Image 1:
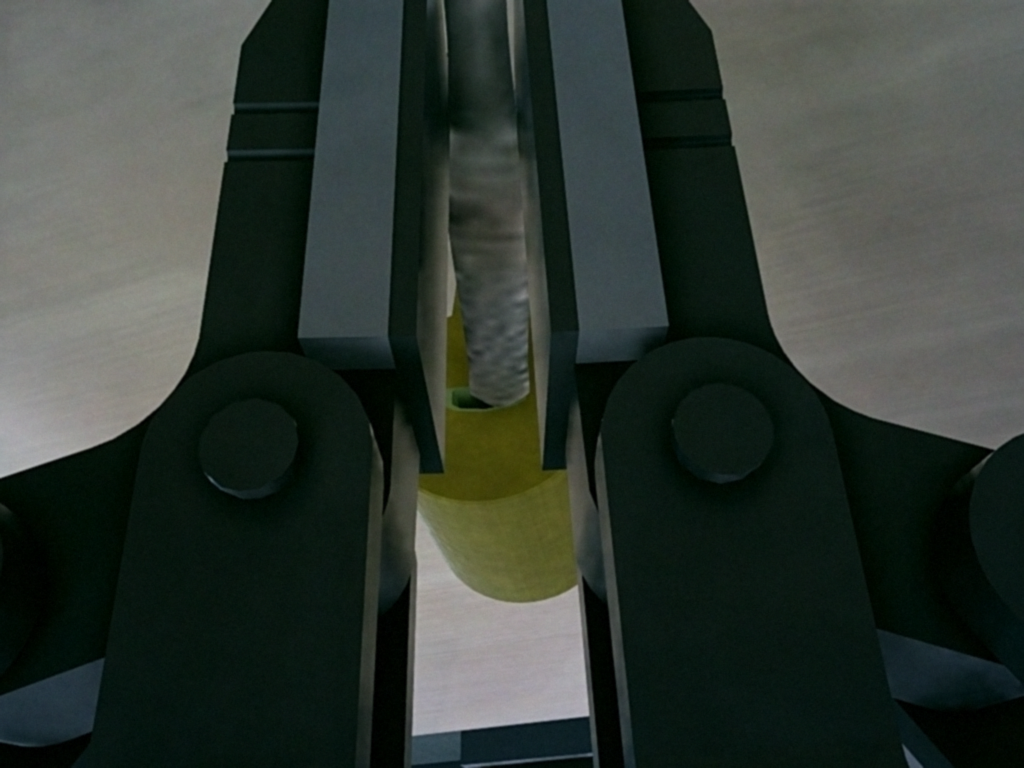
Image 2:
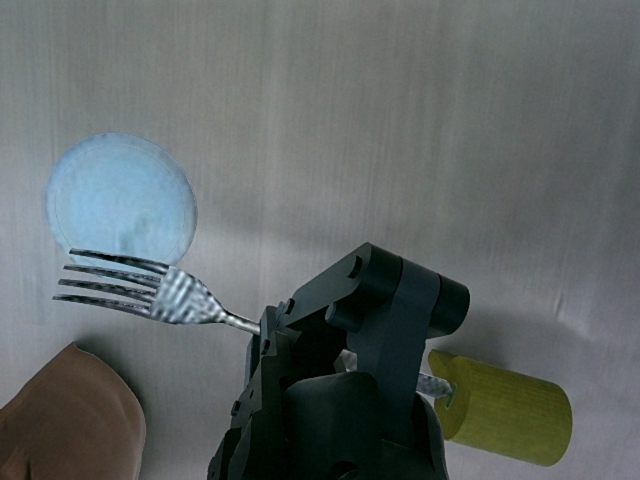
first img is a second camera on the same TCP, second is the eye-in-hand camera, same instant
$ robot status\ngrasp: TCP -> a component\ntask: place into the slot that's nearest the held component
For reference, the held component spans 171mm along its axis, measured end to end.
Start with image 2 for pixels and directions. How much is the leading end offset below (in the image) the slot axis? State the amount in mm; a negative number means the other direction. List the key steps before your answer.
Leading end at [450, 392], slot at [451, 396]
Gap along the axis ≈ 2.3 mm
Pushed straight in, it lands at [454, 394]
Its miss has a component of 3.6 px up in the image
Scale that way ≈ 2.19 px/mm
Offset = 3.6 / 2.19 = 1.6 mm
Final answer: -1.6
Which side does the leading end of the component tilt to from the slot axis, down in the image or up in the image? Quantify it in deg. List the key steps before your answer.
Leading end at [450, 392]
50 mm back along its center line: [358, 361]
If it were straight, that would be at [349, 364]
The difference has a component of 4.8 px up in the image
At about 2.29 px/mm, that's 4.8 / 2.29 = 2.1 mm
Its tail end leans asin(2.1 / 50) = 2° that way, so its leading end points down in the image
Final answer: down, 2°
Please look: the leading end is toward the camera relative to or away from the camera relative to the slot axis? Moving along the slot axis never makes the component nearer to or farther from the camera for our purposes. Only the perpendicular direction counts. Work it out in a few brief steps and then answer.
Image 2: leading end at [450, 392], slot at [451, 396]
Image 1: leading end at [500, 402], slot at [484, 398]
Let g be the gap along the axis, d the offset away from image 2's camera, and s the offset downward in image 2
s ≈ -1.7 mm
In image 2 it looks 0.7 mm out along the axis: 0.91 g + 0.41 d = 0.7
In image 1 it looks -1.4 mm out along the axis: 0.54 g + 0.83 d - 0.14 s = -1.4
Solving: g = 2.3 mm, d = -3.5 mm
Final answer: toward
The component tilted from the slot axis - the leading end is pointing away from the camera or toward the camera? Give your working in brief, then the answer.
If it were straight, the component would be seen about 66° from end-on
It's seen about 53° from end-on
Its tail end leans 66 - 53 = 13° toward the camera, so its leading end points away from the camera
Final answer: away
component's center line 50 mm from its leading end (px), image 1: [492, 257]
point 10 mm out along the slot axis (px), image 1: [474, 366]
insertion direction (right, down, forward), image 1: [0.15, 0.52, 0.84]
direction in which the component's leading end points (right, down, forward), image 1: [0.01, 0.36, 0.93]
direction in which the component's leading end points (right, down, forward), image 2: [0.88, 0.37, 0.29]
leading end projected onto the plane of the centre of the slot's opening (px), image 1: [502, 408]
